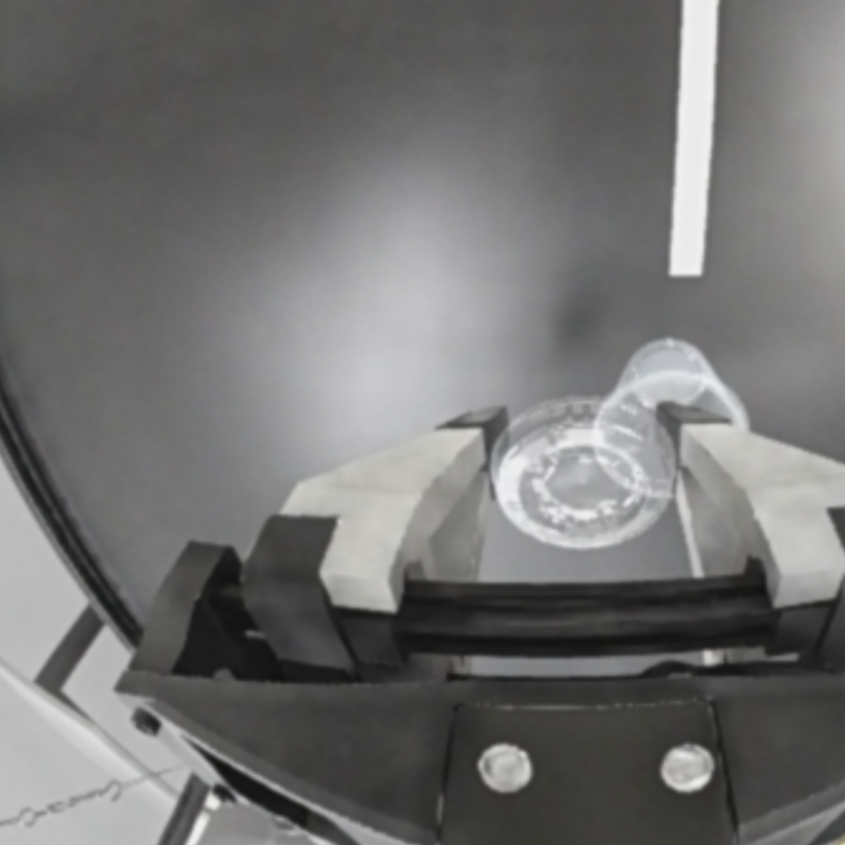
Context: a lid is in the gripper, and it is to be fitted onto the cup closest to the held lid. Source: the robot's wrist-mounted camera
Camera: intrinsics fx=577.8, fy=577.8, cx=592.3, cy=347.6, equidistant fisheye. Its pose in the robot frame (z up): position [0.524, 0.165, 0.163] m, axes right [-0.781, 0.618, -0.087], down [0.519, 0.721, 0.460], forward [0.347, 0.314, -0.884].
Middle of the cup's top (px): (670, 440)
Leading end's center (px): (583, 472)
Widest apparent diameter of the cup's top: 159 px
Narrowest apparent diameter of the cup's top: 127 px
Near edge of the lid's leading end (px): (583, 396)
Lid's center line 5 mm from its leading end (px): (583, 485)
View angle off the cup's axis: 37 degrees
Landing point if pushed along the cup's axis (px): (589, 436)
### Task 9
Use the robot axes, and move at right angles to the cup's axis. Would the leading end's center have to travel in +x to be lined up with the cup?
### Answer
No
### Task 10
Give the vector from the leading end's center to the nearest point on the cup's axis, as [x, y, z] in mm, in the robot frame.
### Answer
[-17.6, 14.0, 0.0]
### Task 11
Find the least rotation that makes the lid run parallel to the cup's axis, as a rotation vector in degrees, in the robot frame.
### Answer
[6, 3, 0]
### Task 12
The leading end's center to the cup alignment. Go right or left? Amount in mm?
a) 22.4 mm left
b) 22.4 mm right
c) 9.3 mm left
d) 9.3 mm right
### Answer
b
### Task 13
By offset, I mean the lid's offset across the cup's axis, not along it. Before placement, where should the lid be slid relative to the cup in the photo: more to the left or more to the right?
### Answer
It should be slid more to the right.
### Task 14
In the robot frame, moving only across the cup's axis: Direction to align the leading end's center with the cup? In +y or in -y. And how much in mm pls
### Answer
+y, 14.0 mm
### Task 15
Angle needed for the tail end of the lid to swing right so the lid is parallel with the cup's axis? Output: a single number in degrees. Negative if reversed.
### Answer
-6
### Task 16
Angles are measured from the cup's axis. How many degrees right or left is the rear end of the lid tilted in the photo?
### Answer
6° right.
